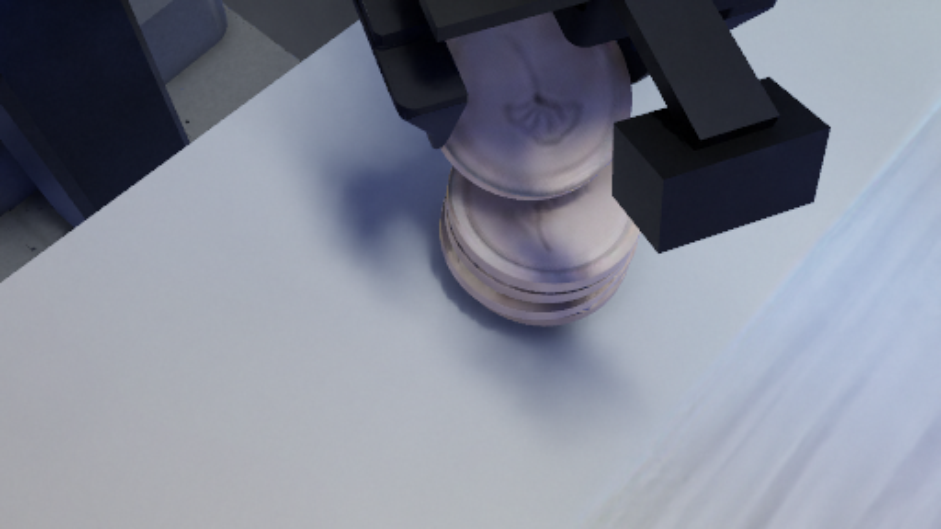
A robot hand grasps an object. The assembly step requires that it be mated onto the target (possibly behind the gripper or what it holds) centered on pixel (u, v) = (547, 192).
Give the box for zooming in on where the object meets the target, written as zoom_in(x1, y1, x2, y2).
zoom_in(250, 0, 750, 500)
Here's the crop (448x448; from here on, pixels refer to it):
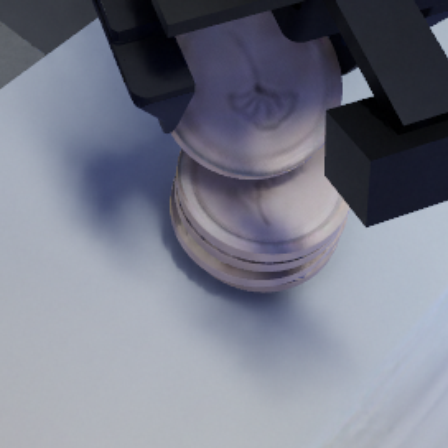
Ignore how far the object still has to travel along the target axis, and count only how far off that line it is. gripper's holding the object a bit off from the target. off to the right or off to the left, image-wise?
to the left
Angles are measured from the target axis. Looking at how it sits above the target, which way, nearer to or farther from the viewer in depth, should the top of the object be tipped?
Away from the viewer
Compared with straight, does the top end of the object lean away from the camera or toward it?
toward
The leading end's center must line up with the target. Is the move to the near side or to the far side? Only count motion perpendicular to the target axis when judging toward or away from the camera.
near side
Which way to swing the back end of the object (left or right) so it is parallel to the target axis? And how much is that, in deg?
left, 12 degrees
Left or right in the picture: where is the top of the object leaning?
Right
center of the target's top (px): [266, 172]
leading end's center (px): [248, 87]
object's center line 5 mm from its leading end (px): [250, 84]
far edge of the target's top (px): [281, 99]
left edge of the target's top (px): [178, 154]
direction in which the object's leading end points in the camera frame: [-0.17, 0.06, 0.98]
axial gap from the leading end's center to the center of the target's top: 23.9 mm
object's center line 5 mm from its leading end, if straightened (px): [249, 80]
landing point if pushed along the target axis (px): [242, 119]
